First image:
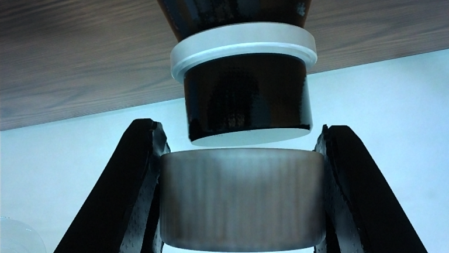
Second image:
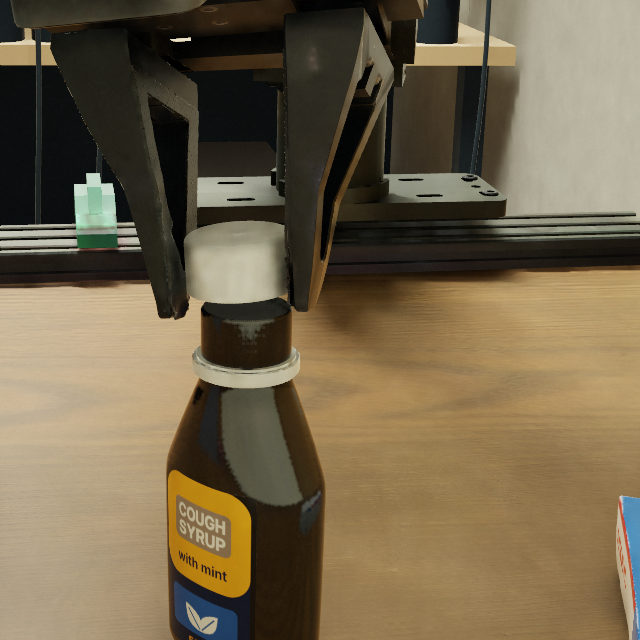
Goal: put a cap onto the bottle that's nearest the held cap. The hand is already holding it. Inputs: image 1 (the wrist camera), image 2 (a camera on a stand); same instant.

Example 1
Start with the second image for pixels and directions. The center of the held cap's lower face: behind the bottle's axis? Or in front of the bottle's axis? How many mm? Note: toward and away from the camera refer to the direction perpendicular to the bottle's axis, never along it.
Behind, 5 mm
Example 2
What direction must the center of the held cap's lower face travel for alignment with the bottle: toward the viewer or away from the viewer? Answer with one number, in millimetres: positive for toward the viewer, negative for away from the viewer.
5
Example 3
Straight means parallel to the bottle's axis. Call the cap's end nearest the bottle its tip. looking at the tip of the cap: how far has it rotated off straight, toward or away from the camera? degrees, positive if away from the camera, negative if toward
-2°
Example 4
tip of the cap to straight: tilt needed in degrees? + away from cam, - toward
+2°
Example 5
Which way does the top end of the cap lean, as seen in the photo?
Left
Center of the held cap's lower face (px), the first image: [241, 156]
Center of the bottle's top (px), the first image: [250, 138]
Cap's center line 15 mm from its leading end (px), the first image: [242, 238]
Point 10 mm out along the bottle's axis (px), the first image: [255, 188]
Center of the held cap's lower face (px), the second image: [241, 287]
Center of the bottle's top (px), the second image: [246, 305]
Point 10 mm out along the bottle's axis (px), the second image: [247, 271]
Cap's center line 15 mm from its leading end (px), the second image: [238, 234]
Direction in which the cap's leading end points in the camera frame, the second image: [0.05, 0.95, 0.31]
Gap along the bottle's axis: 4 mm
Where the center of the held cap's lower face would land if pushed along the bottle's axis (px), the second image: [241, 300]
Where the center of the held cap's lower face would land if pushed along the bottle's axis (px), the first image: [239, 136]
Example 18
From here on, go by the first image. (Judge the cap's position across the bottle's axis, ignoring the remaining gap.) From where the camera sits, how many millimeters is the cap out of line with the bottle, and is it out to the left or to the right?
2 mm, to the left
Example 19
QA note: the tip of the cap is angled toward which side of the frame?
Right
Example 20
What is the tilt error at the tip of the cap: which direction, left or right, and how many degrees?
Right, 5°
